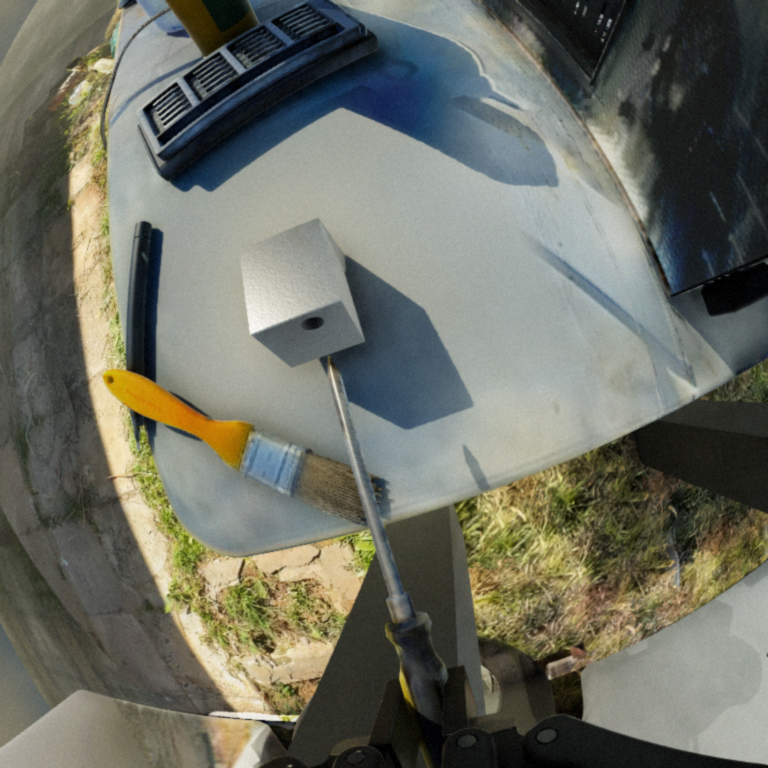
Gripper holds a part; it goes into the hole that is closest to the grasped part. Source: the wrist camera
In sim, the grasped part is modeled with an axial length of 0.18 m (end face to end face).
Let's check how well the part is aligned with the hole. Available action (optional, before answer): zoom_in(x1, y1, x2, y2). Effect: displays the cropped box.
zoom_in(230, 280, 400, 450)
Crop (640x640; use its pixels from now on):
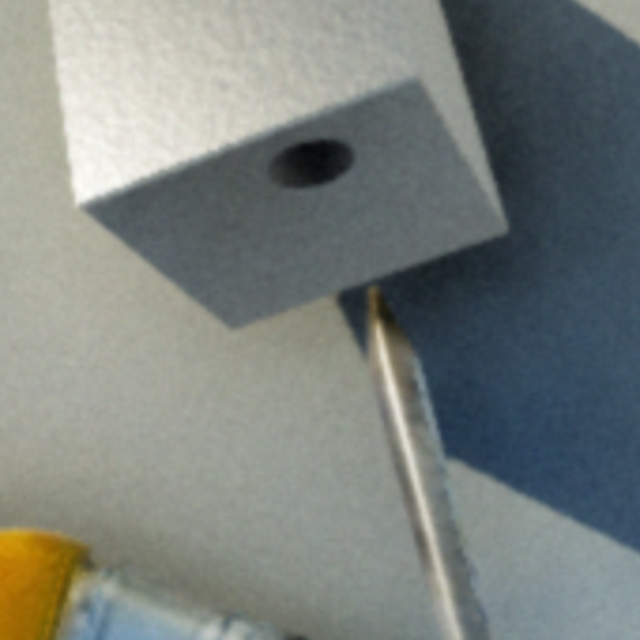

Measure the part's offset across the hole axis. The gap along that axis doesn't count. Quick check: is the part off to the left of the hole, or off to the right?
It's off to the right.

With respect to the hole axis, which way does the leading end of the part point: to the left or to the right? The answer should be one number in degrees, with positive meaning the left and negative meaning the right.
-1

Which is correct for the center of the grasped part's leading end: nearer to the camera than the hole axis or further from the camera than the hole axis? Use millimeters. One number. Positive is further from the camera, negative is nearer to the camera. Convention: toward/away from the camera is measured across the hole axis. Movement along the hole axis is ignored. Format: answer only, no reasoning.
-2.9

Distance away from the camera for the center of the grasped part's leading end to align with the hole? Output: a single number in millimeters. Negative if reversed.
2.9
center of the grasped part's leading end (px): [374, 288]
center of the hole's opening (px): [310, 164]
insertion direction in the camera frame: [-0.28, -0.91, 0.31]
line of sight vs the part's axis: 67°
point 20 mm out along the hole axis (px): [354, 343]
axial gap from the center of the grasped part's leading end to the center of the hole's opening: 16.3 mm
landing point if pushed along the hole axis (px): [337, 143]
